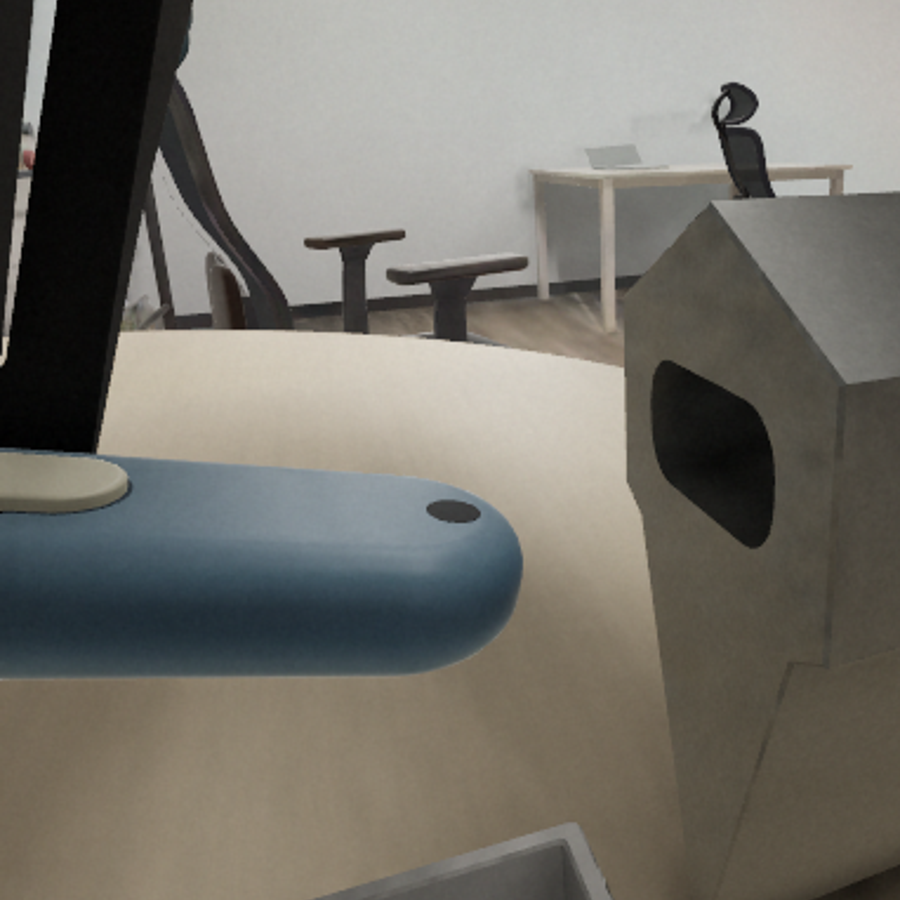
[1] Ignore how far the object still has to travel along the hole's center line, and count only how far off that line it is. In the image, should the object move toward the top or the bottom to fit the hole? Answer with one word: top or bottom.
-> top
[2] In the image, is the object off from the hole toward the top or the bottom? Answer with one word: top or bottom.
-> bottom
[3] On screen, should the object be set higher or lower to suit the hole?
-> higher
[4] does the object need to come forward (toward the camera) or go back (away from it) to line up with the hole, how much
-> back, 3.1 mm
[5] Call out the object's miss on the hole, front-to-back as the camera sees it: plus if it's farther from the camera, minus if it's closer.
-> -3.1 mm
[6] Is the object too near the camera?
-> Yes
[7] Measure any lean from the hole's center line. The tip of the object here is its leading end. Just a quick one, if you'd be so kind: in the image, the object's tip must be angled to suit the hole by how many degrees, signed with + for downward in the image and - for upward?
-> -13.4°
